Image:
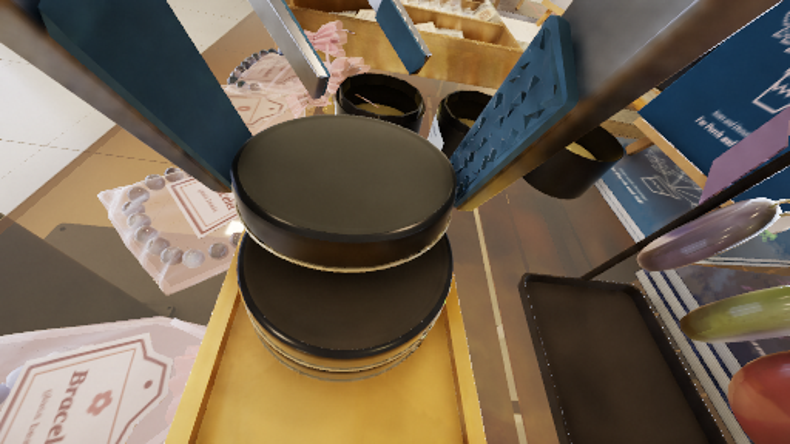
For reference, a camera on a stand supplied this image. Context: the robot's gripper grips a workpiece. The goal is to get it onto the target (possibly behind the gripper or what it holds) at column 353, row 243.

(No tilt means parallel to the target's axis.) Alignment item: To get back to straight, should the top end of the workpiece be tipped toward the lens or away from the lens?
The top end should be tipped 8° toward the lens.

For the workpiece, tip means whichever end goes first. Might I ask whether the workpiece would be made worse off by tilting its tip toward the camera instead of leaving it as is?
Yes

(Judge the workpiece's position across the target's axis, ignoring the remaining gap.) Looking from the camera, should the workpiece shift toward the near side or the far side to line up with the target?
Near side

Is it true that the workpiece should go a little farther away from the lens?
No

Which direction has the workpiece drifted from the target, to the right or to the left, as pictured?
It has drifted to the left.

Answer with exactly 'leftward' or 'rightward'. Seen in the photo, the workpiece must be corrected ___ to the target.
rightward
